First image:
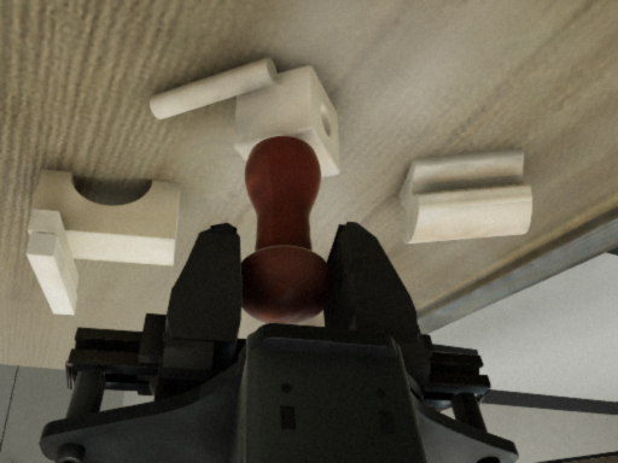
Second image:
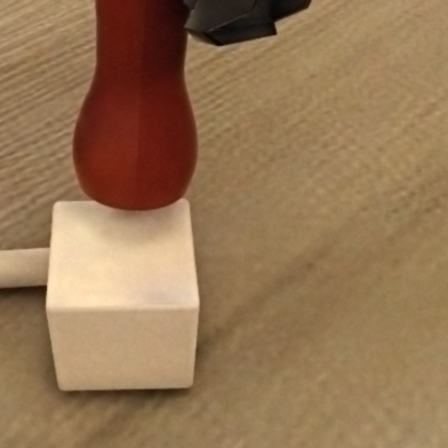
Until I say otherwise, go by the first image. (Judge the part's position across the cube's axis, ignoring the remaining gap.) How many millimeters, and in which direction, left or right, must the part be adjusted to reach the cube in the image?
2.1 mm, right
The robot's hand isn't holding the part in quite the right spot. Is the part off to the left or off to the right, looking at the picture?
It's off to the left.
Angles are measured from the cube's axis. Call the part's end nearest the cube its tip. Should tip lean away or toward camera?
toward
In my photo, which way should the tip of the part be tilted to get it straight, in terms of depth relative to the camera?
Toward the camera
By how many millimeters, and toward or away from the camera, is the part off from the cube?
11.9 mm toward the camera.
